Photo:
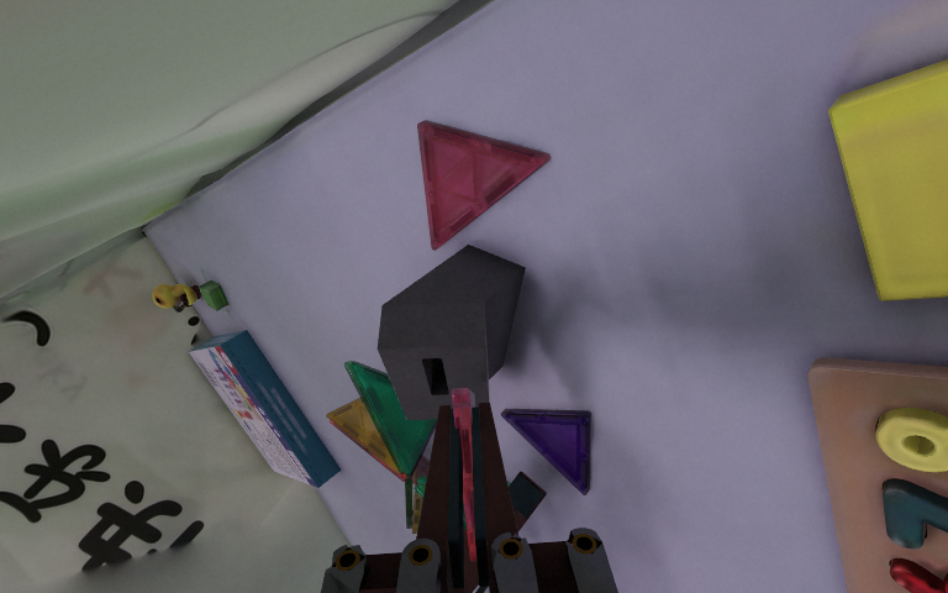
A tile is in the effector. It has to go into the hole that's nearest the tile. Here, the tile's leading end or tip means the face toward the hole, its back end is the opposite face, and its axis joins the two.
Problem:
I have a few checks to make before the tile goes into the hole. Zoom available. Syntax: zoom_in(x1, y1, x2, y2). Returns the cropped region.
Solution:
zoom_in(320, 290, 570, 540)
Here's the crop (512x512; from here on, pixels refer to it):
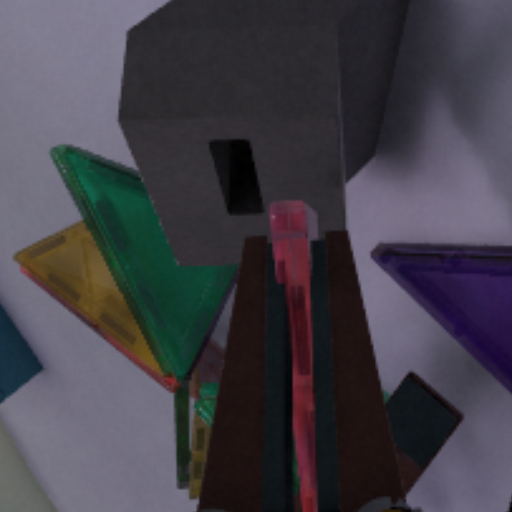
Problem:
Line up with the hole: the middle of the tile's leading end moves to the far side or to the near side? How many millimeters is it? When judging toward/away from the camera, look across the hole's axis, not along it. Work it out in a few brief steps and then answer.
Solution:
Leading end at (303, 213), hole at (238, 179)
Gap along the axis ≈ 9.8 mm
Pushed straight in, it lands at (303, 174)
Its miss has a component of 5.3 px to the near side
Scale that way ≈ 1.86 px/mm
Offset = 5.3 / 1.86 = 2.8 mm
Answer: Far side, 2.8 mm
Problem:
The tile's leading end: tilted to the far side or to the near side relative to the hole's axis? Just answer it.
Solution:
Far side
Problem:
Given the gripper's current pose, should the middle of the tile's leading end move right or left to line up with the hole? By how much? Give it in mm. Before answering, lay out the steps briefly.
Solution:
Leading end at (303, 213), hole at (238, 179)
Gap along the axis ≈ 9.8 mm
Pushed straight in, it lands at (303, 174)
Its miss has a component of 65.5 px right
Scale that way ≈ 4.22 px/mm
Offset = 65.5 / 4.22 = 15.5 mm
Answer: Left, 15.5 mm
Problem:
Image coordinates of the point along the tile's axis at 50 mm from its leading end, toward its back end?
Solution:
(306, 396)
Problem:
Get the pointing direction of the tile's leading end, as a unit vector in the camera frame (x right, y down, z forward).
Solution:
[-0.02, -0.54, 0.84]
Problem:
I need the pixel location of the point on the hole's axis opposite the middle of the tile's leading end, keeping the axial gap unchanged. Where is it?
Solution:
(236, 218)
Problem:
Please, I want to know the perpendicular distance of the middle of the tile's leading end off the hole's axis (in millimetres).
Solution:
15.8 mm
